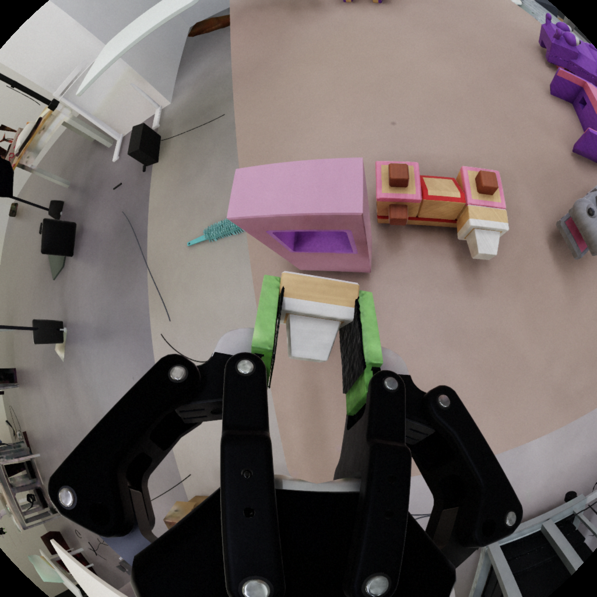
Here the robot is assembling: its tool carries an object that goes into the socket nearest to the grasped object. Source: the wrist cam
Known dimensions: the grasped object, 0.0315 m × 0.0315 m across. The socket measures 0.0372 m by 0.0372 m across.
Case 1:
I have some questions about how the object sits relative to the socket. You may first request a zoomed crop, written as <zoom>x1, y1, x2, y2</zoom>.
<zoom>110, 120, 410, 420</zoom>
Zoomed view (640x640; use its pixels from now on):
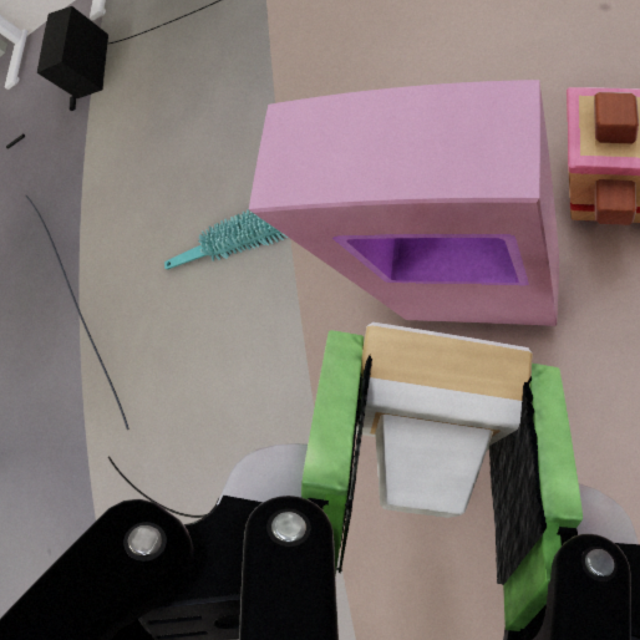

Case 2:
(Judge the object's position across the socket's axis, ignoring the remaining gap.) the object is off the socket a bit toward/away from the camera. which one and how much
toward, 21 mm

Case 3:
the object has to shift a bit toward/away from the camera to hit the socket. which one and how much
away, 21 mm

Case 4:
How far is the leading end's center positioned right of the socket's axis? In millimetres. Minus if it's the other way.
2

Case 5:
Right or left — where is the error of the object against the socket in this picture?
Right

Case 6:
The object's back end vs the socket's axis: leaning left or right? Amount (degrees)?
Left, 2°

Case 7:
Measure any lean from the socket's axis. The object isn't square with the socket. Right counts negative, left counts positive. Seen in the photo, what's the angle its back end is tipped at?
2°

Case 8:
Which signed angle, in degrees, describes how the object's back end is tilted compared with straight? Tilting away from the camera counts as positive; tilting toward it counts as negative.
-11°

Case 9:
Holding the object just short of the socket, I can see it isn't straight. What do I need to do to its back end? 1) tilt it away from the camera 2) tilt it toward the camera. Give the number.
1

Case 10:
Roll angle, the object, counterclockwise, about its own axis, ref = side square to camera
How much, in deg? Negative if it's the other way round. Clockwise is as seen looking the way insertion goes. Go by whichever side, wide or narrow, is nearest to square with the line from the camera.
-7

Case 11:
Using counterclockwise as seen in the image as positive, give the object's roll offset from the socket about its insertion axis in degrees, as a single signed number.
-21

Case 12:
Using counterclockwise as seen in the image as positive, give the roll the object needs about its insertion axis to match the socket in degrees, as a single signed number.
21

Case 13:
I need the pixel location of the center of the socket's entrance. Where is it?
(439, 262)

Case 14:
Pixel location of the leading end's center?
(439, 358)

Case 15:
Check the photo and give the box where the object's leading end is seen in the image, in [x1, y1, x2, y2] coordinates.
[361, 319, 534, 388]

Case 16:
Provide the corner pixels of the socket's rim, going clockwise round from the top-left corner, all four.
(344, 239), (503, 238), (519, 283), (392, 280)

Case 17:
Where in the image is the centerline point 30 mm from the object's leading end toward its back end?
(421, 502)

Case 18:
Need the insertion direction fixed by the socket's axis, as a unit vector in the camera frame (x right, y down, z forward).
[0.09, -0.99, 0.08]

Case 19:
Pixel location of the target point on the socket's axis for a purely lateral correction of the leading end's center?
(431, 368)

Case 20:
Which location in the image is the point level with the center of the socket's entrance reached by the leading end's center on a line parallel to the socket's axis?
(448, 234)
